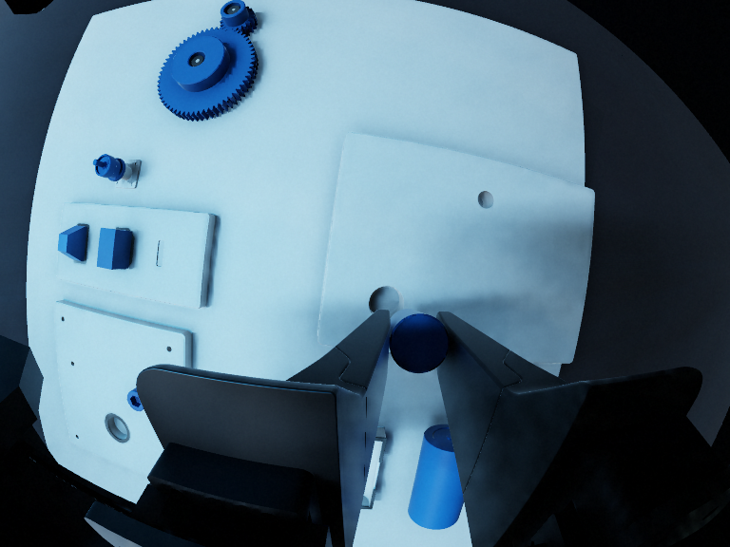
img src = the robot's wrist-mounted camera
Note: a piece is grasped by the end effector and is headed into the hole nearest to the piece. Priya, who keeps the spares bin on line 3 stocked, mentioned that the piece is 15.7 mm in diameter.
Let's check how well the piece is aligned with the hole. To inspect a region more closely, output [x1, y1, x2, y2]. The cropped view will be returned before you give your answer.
[330, 260, 470, 400]
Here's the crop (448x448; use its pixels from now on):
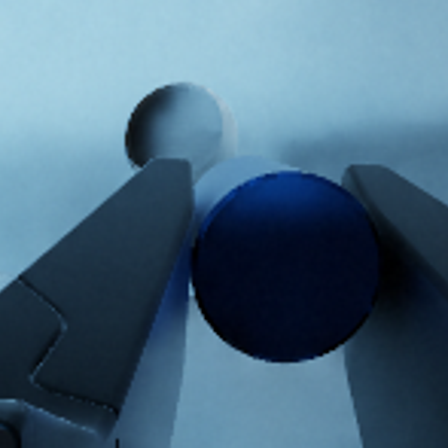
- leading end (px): (248, 217)
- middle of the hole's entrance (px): (181, 139)
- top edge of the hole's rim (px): (182, 83)
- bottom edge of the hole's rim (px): (181, 195)
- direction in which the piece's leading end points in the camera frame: [0.06, 0.08, 1.00]
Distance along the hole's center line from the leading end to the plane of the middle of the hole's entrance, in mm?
Can't tell exactly when looking along the axis: roughly 24 to 41 mm. A side view would settle it.
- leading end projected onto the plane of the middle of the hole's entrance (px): (214, 178)
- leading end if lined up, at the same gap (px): (208, 171)
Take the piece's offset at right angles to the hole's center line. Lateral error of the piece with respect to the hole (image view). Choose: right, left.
Right
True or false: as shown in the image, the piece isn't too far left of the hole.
True
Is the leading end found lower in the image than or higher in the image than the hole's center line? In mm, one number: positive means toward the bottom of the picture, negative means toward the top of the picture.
6
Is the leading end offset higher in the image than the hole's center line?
no
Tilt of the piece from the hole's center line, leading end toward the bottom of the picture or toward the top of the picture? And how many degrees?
down, 8°
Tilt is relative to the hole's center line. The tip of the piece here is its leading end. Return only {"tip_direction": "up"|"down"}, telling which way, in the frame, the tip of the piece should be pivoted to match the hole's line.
{"tip_direction": "up"}
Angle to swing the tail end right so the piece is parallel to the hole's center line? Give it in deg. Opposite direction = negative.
7
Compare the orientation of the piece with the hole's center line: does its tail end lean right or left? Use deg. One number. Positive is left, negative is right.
7
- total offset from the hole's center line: 8 mm
